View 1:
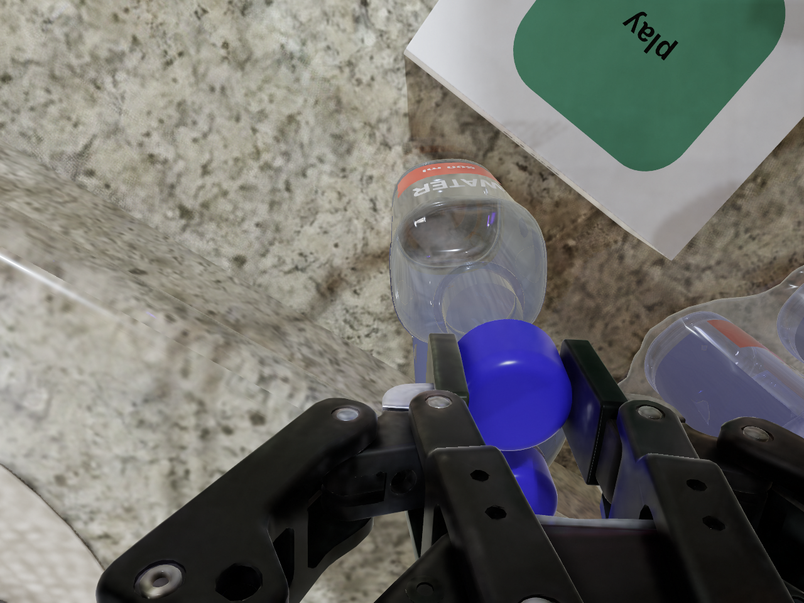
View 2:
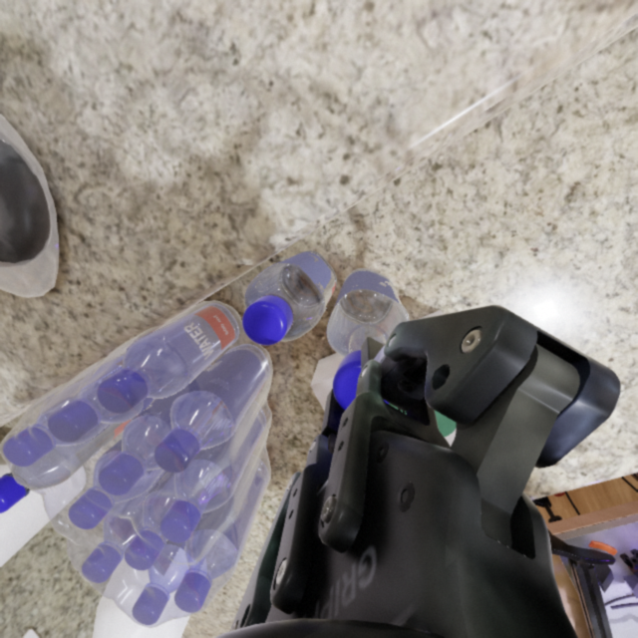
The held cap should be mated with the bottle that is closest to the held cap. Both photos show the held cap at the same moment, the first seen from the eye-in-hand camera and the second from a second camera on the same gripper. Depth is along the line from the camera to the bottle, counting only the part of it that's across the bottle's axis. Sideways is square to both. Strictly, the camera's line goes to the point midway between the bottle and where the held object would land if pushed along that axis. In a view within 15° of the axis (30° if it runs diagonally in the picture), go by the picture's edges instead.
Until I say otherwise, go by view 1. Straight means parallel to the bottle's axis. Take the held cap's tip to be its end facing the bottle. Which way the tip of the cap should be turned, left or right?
It should be turned to the left.
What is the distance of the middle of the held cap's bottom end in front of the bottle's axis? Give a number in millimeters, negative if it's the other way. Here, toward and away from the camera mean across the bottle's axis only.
-1.9
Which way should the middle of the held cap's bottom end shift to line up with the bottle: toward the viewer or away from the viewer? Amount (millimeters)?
Toward, 1.9 mm
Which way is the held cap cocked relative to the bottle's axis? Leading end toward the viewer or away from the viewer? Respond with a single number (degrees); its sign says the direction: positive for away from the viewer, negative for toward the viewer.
-6
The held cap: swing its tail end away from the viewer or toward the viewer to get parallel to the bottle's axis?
Toward
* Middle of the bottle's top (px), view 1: (484, 320)
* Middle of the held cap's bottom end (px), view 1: (503, 367)
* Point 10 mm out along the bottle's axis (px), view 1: (488, 332)
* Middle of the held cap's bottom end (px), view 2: (364, 375)
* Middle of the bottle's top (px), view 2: (367, 352)
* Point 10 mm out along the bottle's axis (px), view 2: (367, 359)
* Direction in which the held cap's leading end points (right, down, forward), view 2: [0.23, -0.24, 0.94]
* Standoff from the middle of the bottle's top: 31.0 mm
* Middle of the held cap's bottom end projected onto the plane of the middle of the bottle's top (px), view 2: (364, 352)
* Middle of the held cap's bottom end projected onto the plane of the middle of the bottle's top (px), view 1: (487, 324)
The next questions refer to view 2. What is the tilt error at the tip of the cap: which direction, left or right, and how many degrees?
Right, 5°
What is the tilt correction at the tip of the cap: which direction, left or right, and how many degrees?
Left, 5°
